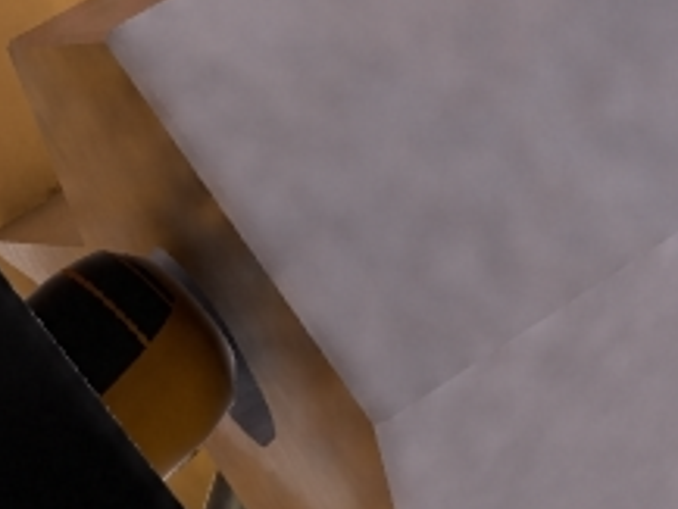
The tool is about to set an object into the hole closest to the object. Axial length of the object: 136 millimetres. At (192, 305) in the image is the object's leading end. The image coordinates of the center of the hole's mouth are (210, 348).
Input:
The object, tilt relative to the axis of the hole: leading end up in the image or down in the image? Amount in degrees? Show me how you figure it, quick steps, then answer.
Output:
Leading end at (192, 305)
10 mm back along its center line: (85, 400)
If it were straight, that would be at (70, 379)
The difference has a component of 25.2 px down in the image
At about 14.59 px/mm, that's 25.2 / 14.59 = 1.7 mm
Its rear end leans asin(1.7 / 10) = 10° that way, so its leading end points up in the image
=> up, 10°

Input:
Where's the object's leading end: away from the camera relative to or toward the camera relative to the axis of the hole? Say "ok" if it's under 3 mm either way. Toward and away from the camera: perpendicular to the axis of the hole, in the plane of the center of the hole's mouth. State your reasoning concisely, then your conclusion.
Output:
Leading end at (192, 305), hole at (210, 348)
Gap along the axis ≈ 0.6 mm
Pushed straight in, it lands at (198, 301)
Its miss has a component of 14.6 px toward the camera
Scale that way ≈ 2.93 px/mm
Offset = 14.6 / 2.93 = 5.0 mm
=> toward

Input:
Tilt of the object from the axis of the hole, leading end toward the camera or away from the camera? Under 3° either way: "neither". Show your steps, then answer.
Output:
If it were straight, the object would be seen about 78° from end-on
It's seen about 78° from end-on
Its rear end leans 78 - 78 = 0°
=> neither

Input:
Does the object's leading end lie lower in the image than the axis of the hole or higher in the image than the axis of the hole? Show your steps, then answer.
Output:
Leading end at (192, 305), hole at (210, 348)
Gap along the axis ≈ 0.6 mm
Pushed straight in, it lands at (198, 301)
Its miss has a component of 45.9 px up in the image
Scale that way ≈ 14.0 px/mm
Offset = 45.9 / 14.0 = 3.3 mm
=> higher
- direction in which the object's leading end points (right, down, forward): [0.73, -0.64, 0.24]
